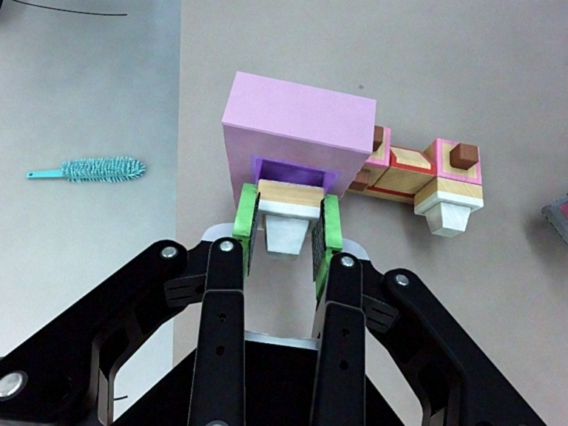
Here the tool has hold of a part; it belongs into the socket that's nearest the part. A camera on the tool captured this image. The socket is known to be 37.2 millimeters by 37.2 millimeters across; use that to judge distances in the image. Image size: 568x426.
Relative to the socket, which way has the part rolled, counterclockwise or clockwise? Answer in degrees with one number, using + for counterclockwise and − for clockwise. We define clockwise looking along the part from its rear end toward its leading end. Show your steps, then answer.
Across its leading end, its midline runs from [258, 191] to [319, 199]
Matched to the socket, that would run from [258, 191] to [319, 200]
So it's rolled about 0°
So: 0
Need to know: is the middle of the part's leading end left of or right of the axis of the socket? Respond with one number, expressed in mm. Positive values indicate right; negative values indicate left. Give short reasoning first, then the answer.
Leading end at [289, 195], socket at [291, 183]
Gap along the axis ≈ 5.3 mm
Pushed straight in, it lands at [290, 186]
Its miss has a component of 0.4 px left
Scale that way ≈ 1.94 px/mm
Offset = 0.4 / 1.94 = 0.2 mm
So: -0.2
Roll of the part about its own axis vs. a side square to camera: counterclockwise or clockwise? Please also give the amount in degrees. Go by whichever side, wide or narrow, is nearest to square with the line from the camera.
clockwise, 3 degrees
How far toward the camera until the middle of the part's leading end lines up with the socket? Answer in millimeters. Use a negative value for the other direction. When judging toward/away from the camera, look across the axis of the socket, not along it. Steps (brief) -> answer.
Leading end at [289, 195], socket at [291, 183]
Gap along the axis ≈ 5.3 mm
Pushed straight in, it lands at [290, 186]
Its miss has a component of 2.9 px away from the camera
Scale that way ≈ 0.87 px/mm
Offset = 2.9 / 0.87 = 3.3 mm
So: 3.3
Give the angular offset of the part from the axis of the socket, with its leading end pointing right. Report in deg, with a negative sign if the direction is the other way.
-4
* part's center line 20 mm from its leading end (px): [284, 232]
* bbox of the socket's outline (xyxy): [255, 157, 336, 204]
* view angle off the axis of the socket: 63 degrees
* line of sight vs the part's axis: 66 degrees
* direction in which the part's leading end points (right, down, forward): [0.11, -0.93, 0.35]
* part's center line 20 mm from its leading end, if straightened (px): [282, 232]
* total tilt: 4 degrees
